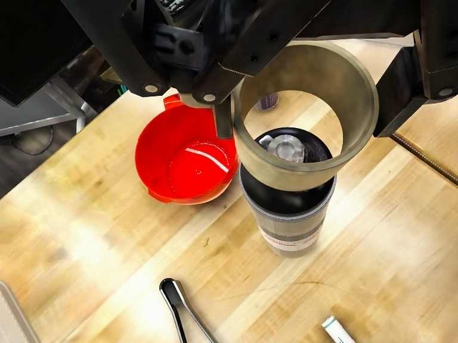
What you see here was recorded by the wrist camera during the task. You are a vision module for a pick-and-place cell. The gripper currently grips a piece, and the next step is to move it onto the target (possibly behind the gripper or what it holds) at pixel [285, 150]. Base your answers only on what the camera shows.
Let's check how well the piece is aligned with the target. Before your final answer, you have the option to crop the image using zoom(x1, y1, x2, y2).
zoom(160, 30, 360, 230)
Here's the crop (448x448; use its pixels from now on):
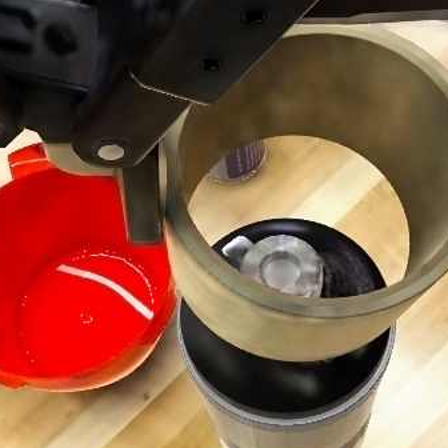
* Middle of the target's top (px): [280, 270]
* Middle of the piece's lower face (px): [294, 237]
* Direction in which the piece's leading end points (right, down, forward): [0.06, 0.24, 0.97]
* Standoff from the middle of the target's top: 27.2 mm
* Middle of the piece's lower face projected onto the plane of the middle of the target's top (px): [295, 280]

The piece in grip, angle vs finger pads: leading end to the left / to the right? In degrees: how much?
2 degrees right

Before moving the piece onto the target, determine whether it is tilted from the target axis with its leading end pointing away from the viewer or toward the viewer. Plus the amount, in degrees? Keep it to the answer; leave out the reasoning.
7 degrees away

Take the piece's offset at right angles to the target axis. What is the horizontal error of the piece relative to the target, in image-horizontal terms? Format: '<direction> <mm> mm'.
right 4.0 mm

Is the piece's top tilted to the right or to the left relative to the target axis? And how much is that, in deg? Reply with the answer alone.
6 degrees right

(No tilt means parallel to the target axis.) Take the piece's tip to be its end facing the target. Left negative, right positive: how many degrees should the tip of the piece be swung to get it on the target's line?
6°

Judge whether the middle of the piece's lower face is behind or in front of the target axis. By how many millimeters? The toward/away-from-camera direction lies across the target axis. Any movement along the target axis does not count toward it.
3.4 mm in front

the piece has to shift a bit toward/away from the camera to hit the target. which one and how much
away, 3.4 mm
